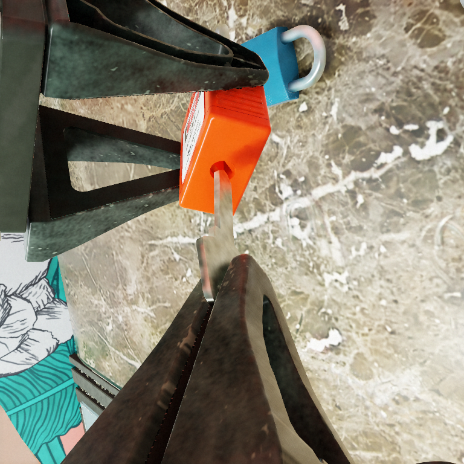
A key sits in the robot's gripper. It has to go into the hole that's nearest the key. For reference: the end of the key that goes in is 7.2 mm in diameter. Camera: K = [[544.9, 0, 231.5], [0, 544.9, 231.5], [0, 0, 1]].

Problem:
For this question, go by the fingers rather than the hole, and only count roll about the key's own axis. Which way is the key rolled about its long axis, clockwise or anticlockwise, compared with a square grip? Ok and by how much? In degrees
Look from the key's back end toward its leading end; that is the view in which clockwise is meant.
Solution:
1° anticlockwise
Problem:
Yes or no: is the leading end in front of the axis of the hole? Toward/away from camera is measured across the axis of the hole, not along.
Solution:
yes
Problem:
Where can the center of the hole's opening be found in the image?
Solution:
(222, 171)
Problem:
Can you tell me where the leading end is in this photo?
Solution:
(222, 173)
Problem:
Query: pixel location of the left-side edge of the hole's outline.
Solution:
(209, 171)
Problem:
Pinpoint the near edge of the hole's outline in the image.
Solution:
(222, 160)
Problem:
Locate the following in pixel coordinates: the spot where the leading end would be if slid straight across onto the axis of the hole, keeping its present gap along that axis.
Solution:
(223, 180)
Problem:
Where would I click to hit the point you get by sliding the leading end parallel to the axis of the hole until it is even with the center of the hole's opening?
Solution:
(222, 164)
